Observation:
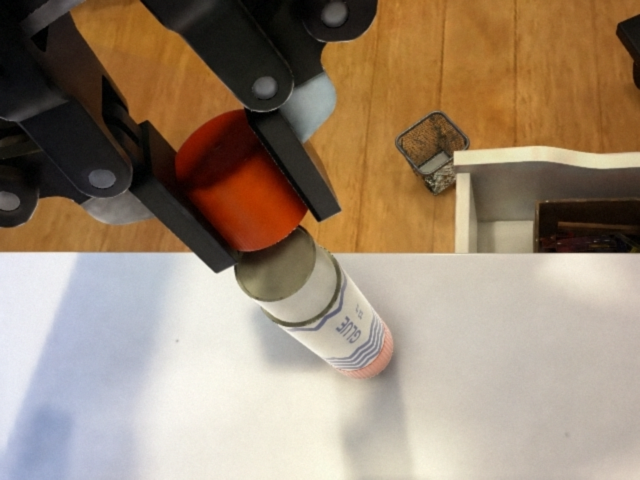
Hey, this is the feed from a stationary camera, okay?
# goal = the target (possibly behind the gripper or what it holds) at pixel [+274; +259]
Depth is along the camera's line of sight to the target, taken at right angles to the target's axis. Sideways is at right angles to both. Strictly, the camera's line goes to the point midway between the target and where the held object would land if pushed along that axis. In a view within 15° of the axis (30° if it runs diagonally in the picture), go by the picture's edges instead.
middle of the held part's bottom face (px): (266, 210)
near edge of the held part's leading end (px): (290, 233)
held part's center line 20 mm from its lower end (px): (226, 158)
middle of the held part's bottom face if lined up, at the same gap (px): (264, 250)
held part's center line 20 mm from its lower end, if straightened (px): (234, 173)
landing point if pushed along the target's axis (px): (275, 221)

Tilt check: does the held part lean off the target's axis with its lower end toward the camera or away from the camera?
toward

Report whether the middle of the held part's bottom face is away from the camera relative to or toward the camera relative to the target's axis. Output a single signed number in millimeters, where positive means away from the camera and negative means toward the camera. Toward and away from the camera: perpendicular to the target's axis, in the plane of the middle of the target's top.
8.8

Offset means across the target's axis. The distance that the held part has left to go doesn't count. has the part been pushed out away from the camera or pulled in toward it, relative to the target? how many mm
pushed out away from the camera, 8.8 mm

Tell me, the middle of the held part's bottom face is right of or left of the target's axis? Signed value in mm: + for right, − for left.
7.3

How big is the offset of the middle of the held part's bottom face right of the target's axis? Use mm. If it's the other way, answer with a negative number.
7.3
